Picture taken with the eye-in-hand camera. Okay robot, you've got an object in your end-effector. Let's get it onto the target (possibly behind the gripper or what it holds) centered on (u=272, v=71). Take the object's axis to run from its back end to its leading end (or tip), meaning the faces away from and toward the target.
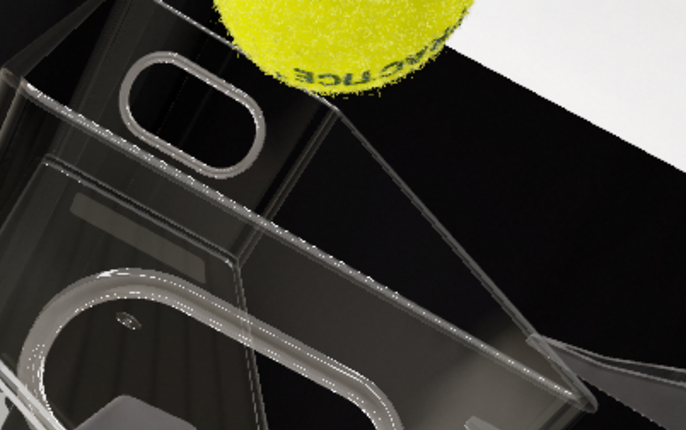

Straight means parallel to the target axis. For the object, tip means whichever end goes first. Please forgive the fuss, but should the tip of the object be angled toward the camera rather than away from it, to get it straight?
No
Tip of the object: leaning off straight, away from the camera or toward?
Toward
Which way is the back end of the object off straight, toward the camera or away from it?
Away from the camera, by 3°.
